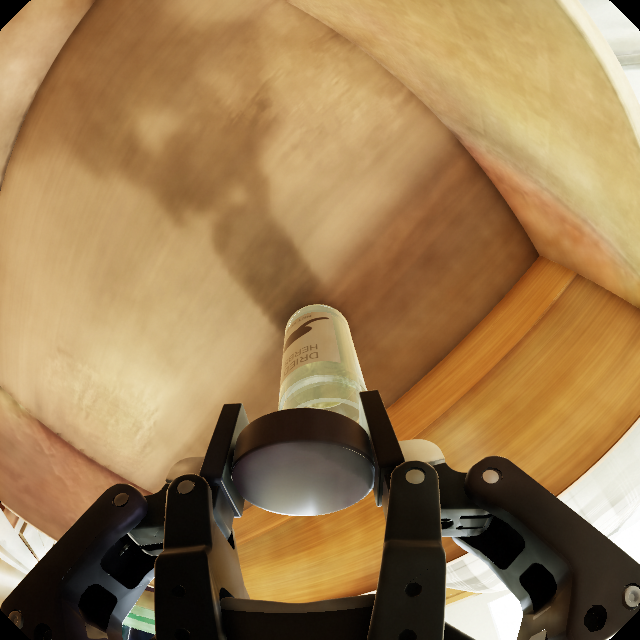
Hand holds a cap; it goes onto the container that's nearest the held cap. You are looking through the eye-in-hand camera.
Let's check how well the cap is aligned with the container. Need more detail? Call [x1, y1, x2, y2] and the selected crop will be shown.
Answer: [220, 290, 490, 560]
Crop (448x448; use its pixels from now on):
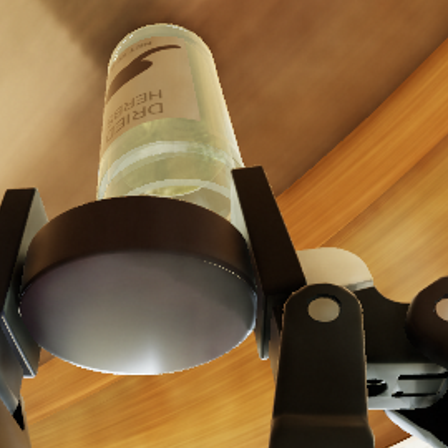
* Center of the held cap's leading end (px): [138, 274]
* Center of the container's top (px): [177, 234]
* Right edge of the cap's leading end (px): [250, 265]
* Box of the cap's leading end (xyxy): [25, 194, 251, 330]
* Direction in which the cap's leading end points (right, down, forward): [-0.06, -0.45, 0.89]
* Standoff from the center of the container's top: 25 mm
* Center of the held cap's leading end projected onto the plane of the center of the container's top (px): [136, 190]

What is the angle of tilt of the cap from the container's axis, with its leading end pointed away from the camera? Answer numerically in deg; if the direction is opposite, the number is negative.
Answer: 0

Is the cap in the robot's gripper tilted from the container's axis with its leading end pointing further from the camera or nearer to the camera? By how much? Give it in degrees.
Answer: 0 degrees

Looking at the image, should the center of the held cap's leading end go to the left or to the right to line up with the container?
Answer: Right

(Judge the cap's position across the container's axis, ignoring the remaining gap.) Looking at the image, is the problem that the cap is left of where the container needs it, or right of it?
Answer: It's left of it.

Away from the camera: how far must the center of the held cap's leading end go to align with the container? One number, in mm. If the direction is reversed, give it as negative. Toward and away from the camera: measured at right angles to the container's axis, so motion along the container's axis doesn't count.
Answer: 17
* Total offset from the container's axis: 19 mm
